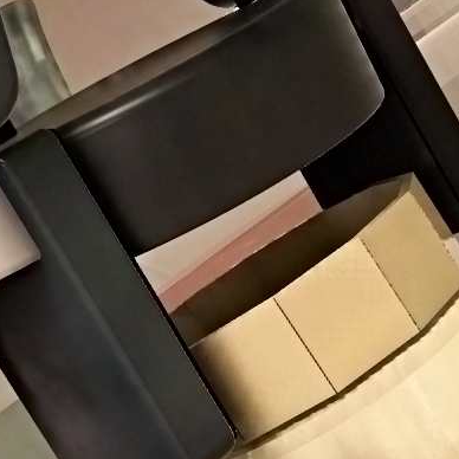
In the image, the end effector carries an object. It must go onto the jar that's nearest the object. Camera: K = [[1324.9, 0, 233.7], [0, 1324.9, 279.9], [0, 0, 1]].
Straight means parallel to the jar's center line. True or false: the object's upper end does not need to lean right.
true
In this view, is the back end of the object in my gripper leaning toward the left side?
No
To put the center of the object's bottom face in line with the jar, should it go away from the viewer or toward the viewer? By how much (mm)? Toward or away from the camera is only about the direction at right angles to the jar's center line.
0 mm
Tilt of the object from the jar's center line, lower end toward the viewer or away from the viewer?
away
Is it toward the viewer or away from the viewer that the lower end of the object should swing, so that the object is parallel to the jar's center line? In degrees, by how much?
toward, 5°
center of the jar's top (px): (257, 274)
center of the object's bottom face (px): (198, 190)
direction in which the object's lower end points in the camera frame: [0.47, 0.86, 0.21]
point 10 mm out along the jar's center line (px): (210, 203)
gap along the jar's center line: 12 mm
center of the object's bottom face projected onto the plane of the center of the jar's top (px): (254, 275)
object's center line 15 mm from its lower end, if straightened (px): (125, 81)
